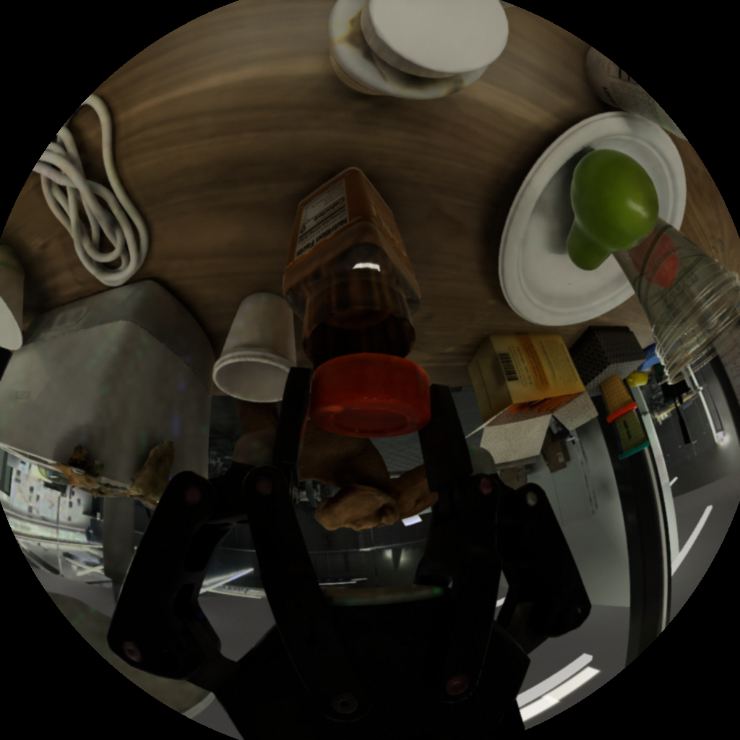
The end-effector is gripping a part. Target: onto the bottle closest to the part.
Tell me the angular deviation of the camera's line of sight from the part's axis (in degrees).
64

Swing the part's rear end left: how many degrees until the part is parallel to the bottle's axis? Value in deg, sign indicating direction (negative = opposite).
-7

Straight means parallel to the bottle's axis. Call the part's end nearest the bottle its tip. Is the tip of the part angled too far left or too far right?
Too far right

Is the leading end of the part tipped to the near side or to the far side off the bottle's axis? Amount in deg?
1° to the near side

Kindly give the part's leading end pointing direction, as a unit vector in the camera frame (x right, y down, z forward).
[0.02, -0.87, 0.49]

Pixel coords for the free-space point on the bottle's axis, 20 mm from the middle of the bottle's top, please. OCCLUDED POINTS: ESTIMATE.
[365, 401]

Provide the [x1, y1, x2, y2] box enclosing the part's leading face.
[312, 352, 428, 406]

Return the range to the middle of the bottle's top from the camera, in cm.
8.9 cm

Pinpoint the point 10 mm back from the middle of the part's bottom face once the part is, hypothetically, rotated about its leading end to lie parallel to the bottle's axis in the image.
[373, 408]

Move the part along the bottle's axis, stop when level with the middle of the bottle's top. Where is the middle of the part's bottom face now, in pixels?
[369, 373]

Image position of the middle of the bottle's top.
[359, 345]

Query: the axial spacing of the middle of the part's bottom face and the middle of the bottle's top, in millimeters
4.7

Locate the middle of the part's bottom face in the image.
[370, 384]

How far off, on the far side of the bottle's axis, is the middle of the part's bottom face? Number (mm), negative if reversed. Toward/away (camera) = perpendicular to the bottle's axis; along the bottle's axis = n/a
+19.0

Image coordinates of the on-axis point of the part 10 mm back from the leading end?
[370, 409]
